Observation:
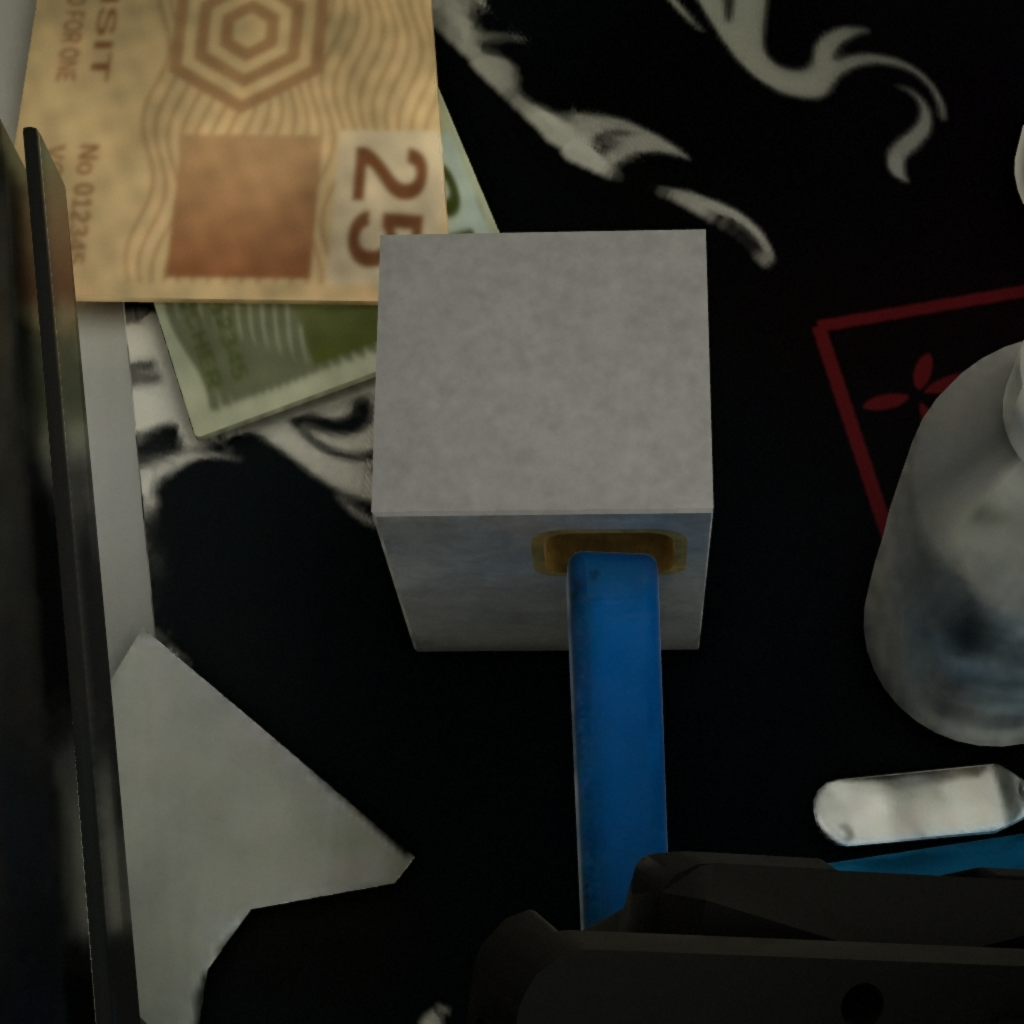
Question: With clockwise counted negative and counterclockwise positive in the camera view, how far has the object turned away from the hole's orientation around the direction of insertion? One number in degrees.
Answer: -4°
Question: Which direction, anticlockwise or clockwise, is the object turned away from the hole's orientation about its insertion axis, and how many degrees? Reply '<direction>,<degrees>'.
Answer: clockwise,4
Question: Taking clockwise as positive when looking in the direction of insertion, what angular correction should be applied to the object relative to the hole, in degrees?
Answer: -4°
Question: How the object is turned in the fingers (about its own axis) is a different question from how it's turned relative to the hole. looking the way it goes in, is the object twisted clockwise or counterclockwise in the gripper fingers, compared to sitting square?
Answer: counterclockwise
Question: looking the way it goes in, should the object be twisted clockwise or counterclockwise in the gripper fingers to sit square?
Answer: clockwise
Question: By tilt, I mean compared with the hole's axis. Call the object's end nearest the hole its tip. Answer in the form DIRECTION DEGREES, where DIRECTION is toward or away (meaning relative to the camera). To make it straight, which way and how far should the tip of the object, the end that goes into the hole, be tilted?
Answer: toward 6
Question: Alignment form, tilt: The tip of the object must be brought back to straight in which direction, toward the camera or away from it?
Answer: The tip must be brought back 6° toward the camera.
